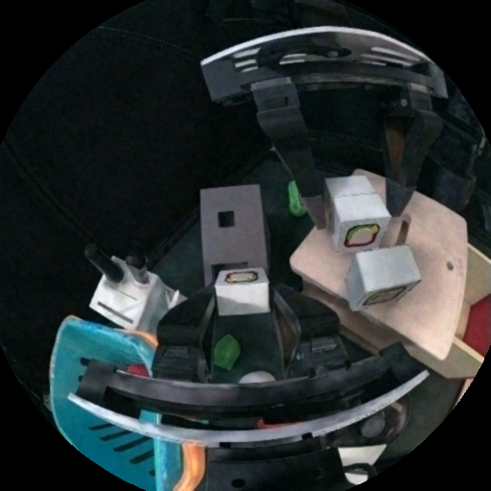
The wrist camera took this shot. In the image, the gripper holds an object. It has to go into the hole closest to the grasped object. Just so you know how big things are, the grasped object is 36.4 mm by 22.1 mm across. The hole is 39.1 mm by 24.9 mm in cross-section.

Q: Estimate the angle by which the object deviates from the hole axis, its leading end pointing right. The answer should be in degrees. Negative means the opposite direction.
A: -1
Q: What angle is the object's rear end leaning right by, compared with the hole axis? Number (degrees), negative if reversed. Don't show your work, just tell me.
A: 1
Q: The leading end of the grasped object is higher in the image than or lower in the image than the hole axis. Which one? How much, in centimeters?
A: 0.27 cm lower
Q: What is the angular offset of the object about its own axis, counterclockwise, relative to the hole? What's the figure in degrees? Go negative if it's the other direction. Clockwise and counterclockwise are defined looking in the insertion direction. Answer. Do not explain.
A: -1
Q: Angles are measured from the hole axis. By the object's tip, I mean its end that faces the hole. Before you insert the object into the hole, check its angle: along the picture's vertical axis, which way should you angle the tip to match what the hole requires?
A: Down
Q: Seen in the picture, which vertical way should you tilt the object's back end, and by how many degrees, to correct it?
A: Up, 13°
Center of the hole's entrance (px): [230, 274]
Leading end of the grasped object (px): [242, 281]
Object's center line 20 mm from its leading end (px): [242, 290]
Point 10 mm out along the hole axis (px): [229, 275]
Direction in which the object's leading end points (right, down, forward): [-0.03, -0.15, 0.99]
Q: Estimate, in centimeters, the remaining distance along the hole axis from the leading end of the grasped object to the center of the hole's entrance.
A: Hard to tell when looking along the axis: about 2.60 to 4.60 cm. A look from the side would help.
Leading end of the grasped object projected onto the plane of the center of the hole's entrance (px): [242, 277]
